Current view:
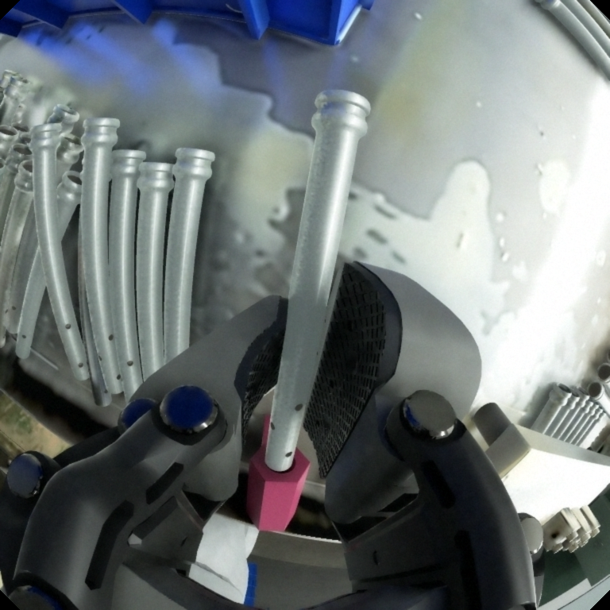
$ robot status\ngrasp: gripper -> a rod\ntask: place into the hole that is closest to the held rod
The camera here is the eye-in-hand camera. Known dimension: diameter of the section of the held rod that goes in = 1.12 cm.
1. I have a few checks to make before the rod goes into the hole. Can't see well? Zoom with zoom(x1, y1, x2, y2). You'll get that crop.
zoom(210, 380, 340, 510)
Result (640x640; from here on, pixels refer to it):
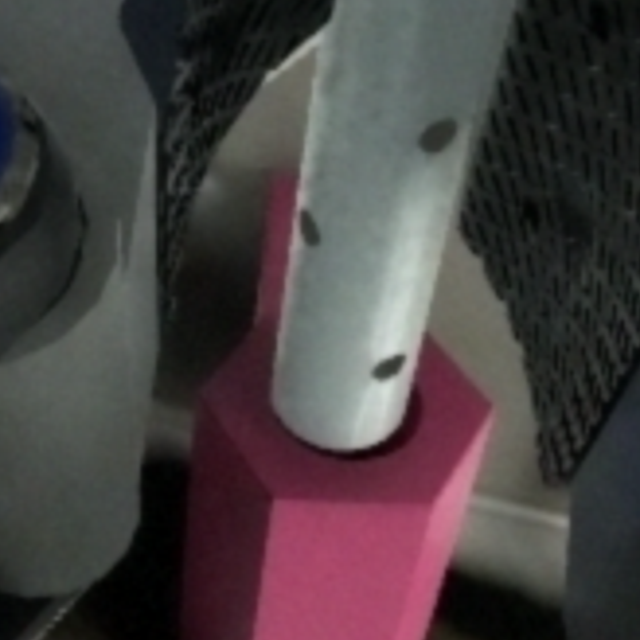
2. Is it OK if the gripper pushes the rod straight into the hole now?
No. Shift the rod 0.8 mm right and 2.1 mm away from the camera. Then push it straight in.
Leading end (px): (337, 401)
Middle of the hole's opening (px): (347, 401)
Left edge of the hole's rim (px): (272, 386)
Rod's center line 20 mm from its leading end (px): (367, 240)
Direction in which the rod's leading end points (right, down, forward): [-0.17, 0.93, 0.34]
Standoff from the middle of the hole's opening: 2.3 mm
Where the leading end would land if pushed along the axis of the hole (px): (335, 417)
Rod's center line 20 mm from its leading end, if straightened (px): (367, 240)
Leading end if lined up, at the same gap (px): (350, 385)
